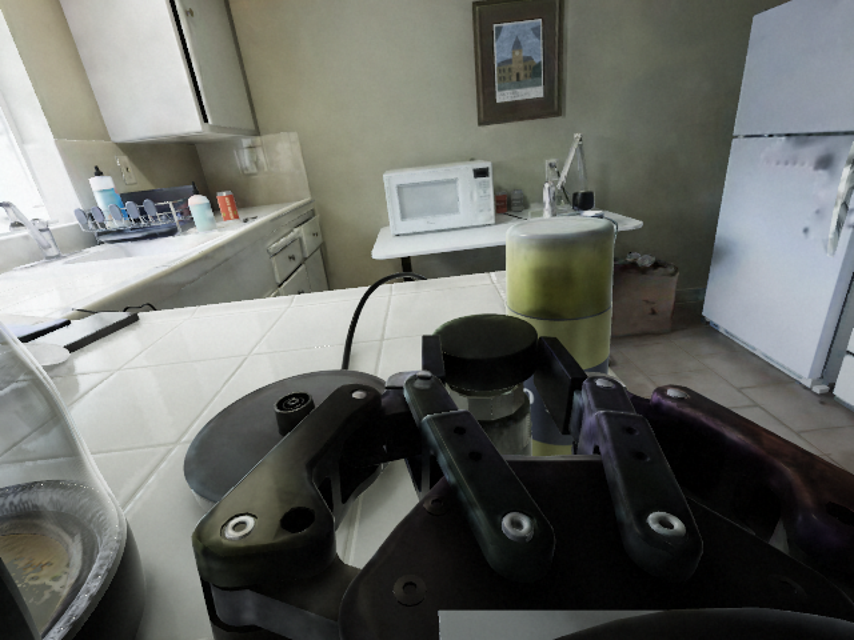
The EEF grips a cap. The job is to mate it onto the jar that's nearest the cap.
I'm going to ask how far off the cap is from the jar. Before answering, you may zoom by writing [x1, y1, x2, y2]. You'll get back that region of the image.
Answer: [410, 270, 610, 470]
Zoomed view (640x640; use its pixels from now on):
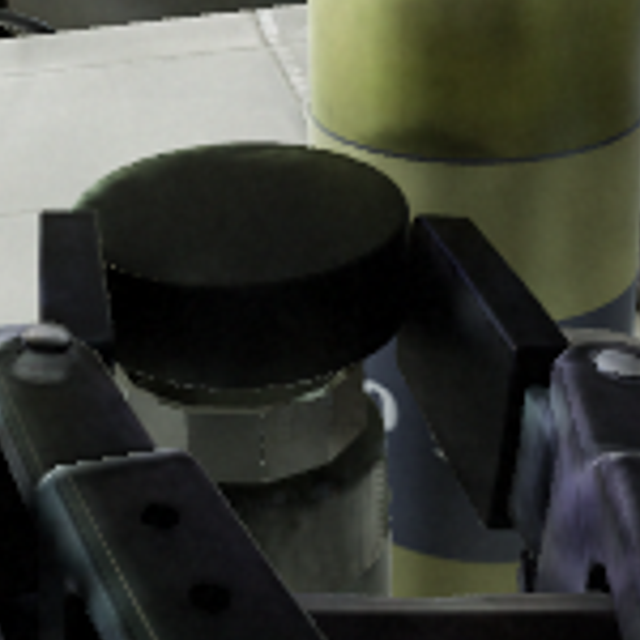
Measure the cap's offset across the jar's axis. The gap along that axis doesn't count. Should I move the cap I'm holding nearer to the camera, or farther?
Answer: I should move it farther.
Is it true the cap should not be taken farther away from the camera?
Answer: No
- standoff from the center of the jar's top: 13.3 mm
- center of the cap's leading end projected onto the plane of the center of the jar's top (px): [245, 386]
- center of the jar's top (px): [234, 341]
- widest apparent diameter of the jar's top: 260 px
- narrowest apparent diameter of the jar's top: 134 px
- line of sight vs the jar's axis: 59 degrees
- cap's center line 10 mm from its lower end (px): [235, 235]
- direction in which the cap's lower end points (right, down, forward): [0.12, 0.91, 0.40]
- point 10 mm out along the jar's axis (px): [230, 281]
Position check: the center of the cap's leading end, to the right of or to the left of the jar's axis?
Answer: right
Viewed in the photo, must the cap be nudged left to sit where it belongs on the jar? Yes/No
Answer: Yes
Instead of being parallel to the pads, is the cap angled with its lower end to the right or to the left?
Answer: right
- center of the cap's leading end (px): [240, 301]
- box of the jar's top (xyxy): [104, 280, 364, 414]
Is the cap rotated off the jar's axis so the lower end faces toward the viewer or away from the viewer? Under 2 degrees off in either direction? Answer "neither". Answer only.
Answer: neither
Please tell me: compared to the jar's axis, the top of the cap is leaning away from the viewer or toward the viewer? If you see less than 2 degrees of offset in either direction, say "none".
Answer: none
